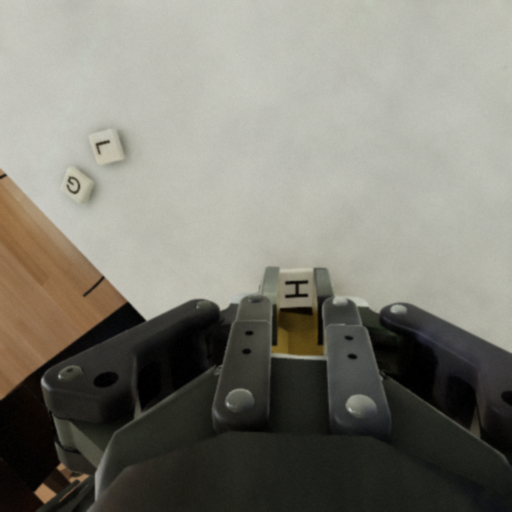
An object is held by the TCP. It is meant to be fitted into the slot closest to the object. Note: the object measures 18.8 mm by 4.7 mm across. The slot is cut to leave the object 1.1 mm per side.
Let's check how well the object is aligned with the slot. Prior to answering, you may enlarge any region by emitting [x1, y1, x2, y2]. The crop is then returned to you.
[250, 230, 350, 330]
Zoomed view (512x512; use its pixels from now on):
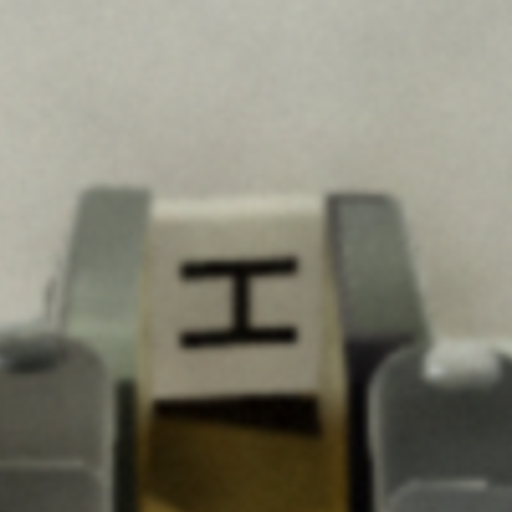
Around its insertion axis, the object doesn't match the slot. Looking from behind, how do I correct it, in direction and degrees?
Clockwise by 19.8°
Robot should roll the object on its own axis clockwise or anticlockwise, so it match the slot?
clockwise
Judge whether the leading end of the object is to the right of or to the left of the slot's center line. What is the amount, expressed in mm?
0.7 mm left
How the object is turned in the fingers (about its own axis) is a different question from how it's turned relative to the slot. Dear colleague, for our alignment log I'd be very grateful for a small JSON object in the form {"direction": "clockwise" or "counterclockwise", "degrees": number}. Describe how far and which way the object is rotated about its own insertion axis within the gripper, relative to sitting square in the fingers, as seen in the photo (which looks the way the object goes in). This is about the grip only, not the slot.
{"direction": "counterclockwise", "degrees": 8.4}
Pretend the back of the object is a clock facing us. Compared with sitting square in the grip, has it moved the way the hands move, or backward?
It has moved backward, 8.4°.
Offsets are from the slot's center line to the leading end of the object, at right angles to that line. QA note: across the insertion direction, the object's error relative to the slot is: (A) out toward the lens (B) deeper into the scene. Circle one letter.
B
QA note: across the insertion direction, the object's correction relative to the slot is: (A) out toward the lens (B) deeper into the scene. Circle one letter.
A
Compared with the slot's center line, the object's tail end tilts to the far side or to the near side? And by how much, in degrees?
0.6° to the far side
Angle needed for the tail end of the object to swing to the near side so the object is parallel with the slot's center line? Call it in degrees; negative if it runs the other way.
+0.6
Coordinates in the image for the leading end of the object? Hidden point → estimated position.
(237, 387)
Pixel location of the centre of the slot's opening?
(244, 407)
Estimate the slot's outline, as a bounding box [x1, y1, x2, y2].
[126, 375, 361, 440]
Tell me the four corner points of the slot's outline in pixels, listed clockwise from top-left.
(144, 375), (361, 404), (350, 440), (126, 409)
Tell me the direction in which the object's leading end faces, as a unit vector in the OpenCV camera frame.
[0.03, 0.94, 0.34]
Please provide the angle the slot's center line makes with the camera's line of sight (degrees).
61.1
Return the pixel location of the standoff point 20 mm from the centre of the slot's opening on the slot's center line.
(250, 211)
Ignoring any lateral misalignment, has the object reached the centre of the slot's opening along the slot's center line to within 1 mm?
yes
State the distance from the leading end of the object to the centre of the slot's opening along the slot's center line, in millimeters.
0.5
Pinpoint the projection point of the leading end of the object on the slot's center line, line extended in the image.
(244, 402)
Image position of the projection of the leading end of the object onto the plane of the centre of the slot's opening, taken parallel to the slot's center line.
(237, 391)
